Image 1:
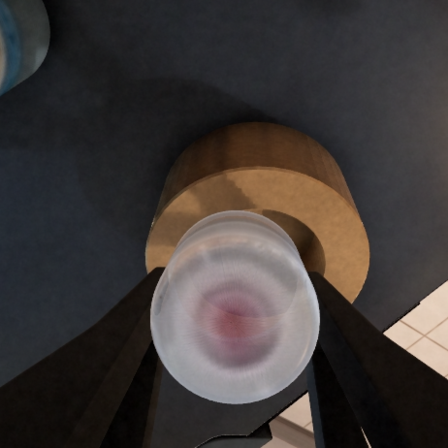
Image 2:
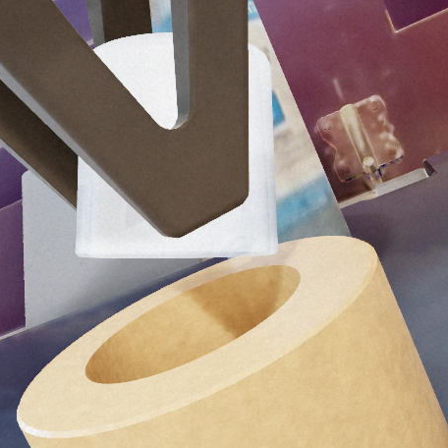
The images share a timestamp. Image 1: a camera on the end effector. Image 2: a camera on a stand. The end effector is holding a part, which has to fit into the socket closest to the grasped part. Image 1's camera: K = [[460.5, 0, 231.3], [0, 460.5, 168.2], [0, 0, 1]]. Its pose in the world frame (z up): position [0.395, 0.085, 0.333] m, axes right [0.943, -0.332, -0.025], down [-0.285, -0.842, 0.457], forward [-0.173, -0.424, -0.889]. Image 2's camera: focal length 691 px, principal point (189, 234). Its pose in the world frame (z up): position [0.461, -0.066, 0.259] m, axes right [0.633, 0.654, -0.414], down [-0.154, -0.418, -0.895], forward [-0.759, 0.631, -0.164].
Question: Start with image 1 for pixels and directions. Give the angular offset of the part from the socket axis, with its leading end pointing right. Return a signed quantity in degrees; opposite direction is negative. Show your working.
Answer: Leading end at (236, 276)
30 mm back along its center line: (235, 316)
If it were straight, that would be at (233, 373)
The difference has a component of 2.3 px right
At about 4.91 px/mm, that's 2.3 / 4.91 = 0.5 mm
Its tail end leans asin(0.5 / 30) = 1° that way, so its leading end points left
=> -1

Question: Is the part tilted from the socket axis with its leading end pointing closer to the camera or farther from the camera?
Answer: farther

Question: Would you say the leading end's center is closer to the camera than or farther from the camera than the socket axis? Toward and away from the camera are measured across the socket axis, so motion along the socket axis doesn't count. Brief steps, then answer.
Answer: Image 1: leading end at (236, 276), socket at (256, 266)
Image 2: leading end at (177, 254), socket at (191, 319)
Let g be the gap along the axis, d the offset away from image 1's camera, and s the offset to the right in image 1
s ≈ -5.7 mm
In image 1 it looks 2.5 mm out along the axis: 0.63 g + 0.77 d + 0.03 s = 2.5
In image 2 it looks 11.3 mm out along the axis: 0.96 g - 0.09 d - 0.26 s = 11.3
Solving: g = 9.8 mm, d = -4.5 mm
=> closer
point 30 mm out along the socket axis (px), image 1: (259, 351)
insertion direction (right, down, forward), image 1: [0.02, -0.46, 0.89]
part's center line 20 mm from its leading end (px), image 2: (175, 140)
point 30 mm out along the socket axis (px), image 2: (114, 156)
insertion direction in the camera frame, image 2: [0.41, 0.90, 0.16]
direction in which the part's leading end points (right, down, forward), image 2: [0.01, 1.00, 0.01]
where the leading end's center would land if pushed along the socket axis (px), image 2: (200, 303)
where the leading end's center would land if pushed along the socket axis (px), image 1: (236, 253)

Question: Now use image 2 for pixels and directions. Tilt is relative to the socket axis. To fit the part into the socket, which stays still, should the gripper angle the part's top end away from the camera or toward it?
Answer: Angle the top end 8 degrees toward the camera.

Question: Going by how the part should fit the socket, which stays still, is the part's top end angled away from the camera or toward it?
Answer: The top end is angled 8 degrees away from the camera.

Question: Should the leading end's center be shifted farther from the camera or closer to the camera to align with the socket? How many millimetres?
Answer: 6.9 mm closer

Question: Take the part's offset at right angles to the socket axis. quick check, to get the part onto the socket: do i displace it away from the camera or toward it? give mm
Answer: toward the camera, 6.9 mm
